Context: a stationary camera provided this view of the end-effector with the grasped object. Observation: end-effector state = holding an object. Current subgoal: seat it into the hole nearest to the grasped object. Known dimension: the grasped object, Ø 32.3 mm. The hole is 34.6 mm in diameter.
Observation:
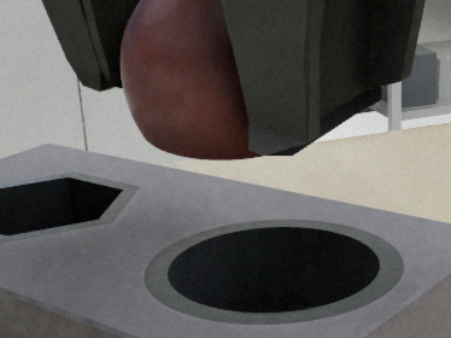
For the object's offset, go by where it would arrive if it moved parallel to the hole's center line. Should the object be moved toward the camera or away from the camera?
toward the camera

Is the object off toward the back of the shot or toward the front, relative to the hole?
Toward the back

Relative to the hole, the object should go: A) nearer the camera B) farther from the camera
A

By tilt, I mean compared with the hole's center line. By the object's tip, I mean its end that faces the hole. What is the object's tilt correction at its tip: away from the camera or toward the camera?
The tip needs 9° toward the camera.

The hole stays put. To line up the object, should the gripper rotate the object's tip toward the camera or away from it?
Rotate the tip 9° toward the camera.

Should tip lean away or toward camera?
toward

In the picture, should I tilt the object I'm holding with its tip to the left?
No

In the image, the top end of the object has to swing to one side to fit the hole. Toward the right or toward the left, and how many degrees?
Toward the left, 2°

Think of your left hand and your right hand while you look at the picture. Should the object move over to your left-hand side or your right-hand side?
It should move over to the right-hand side.
